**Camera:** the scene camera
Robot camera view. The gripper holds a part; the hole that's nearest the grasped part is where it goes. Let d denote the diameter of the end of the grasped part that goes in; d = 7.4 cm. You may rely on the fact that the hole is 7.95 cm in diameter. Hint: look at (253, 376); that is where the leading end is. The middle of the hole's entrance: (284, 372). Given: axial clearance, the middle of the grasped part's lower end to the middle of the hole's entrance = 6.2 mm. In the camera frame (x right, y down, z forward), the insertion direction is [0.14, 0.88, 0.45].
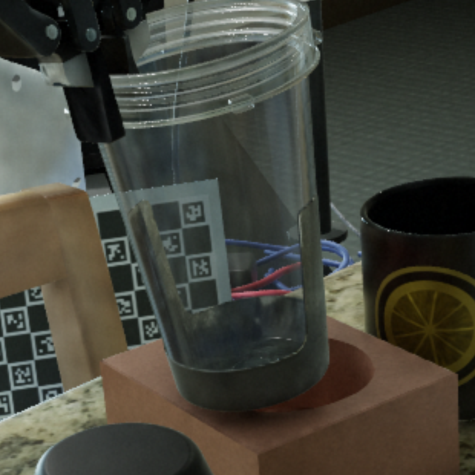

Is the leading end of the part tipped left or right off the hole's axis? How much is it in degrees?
6 degrees right

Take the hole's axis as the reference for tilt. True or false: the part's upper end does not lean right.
true

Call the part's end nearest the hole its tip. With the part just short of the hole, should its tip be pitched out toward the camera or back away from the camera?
Out toward the camera

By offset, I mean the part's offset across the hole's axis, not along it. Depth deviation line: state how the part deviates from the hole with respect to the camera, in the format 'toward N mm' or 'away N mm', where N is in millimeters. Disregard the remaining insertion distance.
toward 14.5 mm

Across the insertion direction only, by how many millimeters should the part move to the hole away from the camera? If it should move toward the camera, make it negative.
+14.5 mm

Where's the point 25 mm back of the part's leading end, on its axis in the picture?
(243, 326)

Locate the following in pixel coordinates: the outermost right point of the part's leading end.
(328, 363)

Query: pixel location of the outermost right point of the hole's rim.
(374, 365)

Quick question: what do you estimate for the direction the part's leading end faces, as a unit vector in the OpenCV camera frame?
[0.24, 0.86, 0.45]

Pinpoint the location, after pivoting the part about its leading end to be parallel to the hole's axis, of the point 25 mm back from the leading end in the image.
(249, 325)

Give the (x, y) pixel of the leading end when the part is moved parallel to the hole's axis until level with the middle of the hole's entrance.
(254, 388)
